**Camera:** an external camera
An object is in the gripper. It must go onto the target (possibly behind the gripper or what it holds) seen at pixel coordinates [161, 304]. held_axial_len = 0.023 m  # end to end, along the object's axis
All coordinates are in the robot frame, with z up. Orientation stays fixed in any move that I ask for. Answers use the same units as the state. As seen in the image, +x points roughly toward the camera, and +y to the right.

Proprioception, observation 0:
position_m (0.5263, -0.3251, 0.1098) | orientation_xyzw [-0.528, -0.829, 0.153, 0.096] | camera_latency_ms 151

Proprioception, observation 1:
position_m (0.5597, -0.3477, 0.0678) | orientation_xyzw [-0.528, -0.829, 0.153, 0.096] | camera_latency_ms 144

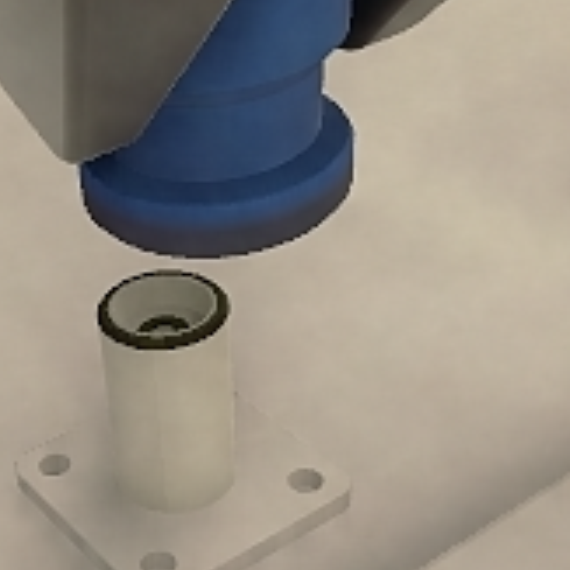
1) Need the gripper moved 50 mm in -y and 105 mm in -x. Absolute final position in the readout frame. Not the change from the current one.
(0.4547, -0.3977, 0.0678)

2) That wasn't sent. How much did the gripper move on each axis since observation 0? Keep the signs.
(0.0334, -0.0226, -0.0420)

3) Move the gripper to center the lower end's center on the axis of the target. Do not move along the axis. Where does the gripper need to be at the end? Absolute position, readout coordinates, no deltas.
(0.5529, -0.3505, 0.0678)
